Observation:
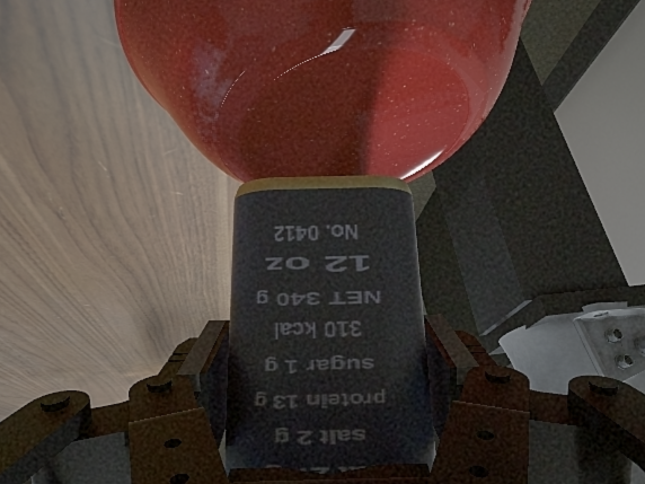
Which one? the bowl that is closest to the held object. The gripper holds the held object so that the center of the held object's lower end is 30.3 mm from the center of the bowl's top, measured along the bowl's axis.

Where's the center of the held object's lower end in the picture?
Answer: (322, 216)
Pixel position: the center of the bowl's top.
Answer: (352, 137)
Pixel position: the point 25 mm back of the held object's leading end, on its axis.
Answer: (324, 292)
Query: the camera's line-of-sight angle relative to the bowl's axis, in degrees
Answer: 54
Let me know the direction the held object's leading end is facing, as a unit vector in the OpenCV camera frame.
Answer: [-0.02, -0.98, 0.20]
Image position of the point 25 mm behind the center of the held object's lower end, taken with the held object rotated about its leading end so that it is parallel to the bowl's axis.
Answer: (333, 287)
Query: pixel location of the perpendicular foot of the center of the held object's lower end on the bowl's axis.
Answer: (368, 210)
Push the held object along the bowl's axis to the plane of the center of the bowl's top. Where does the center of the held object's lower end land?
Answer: (309, 142)
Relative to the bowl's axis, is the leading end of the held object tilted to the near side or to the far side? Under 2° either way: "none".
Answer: Near side
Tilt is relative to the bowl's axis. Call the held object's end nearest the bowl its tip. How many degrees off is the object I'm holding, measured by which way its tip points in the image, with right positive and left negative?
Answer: 9°
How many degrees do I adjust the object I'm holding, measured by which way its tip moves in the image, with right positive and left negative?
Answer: -9°
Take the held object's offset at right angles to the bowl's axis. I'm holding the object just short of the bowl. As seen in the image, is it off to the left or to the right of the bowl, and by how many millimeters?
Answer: To the left, 15.5 mm
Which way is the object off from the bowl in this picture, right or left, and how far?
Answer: Left, 15.5 mm
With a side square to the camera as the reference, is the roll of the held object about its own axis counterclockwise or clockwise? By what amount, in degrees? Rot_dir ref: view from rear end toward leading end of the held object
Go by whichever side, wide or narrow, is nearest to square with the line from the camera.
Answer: 1° clockwise
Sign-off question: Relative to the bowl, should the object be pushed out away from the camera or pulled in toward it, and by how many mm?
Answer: Out away from the camera, 2.3 mm
